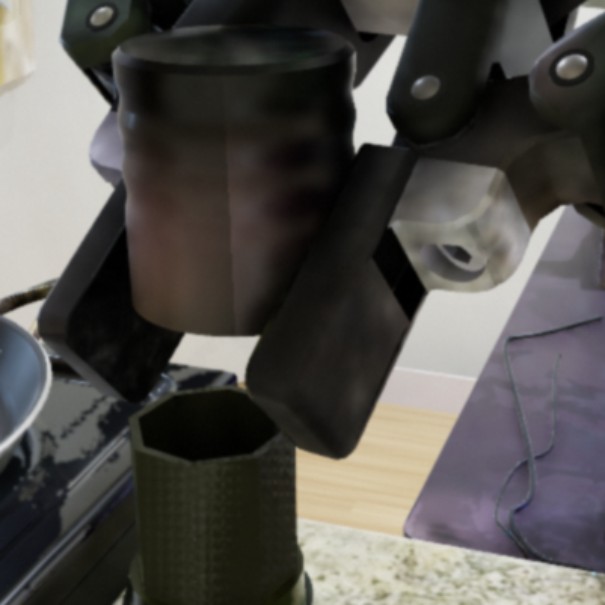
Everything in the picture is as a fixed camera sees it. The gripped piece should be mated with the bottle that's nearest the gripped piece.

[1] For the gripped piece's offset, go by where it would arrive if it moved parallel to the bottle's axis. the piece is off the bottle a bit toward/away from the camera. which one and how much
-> toward, 9.7 mm
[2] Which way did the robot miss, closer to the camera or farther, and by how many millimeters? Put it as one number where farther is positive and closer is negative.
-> -9.7 mm
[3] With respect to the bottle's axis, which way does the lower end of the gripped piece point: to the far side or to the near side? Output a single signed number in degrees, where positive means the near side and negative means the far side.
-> 1
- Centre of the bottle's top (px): (211, 423)
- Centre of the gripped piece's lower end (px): (246, 291)
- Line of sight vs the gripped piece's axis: 68°
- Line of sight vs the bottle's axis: 61°
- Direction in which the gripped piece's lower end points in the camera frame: [0.00, 0.94, 0.35]
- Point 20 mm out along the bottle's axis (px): (206, 302)
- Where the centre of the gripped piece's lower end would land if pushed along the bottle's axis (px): (251, 453)
